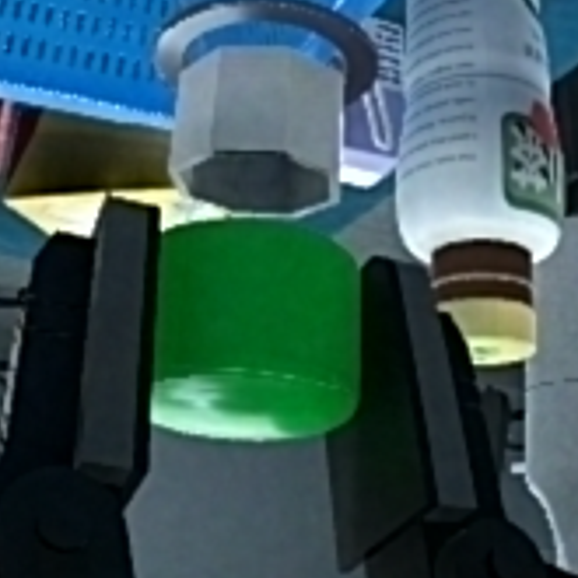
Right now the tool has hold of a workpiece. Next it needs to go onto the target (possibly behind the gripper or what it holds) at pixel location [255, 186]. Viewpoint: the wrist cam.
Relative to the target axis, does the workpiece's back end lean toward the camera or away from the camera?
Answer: toward
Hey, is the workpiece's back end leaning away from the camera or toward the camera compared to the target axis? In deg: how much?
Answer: toward, 9°
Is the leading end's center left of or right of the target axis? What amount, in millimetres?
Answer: left, 0.4 mm
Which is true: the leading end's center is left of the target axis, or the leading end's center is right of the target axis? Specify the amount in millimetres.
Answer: left, 0.4 mm
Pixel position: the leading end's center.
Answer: [245, 274]
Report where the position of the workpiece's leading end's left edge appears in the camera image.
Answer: [132, 267]
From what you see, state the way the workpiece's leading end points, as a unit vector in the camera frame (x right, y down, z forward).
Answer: [0.05, -0.90, 0.43]
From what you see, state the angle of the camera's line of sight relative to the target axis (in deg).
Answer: 67°
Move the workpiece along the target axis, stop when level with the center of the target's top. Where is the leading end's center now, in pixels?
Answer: [253, 181]
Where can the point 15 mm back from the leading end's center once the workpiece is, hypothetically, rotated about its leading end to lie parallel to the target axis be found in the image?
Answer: [236, 384]
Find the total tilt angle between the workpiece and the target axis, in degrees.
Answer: 9°
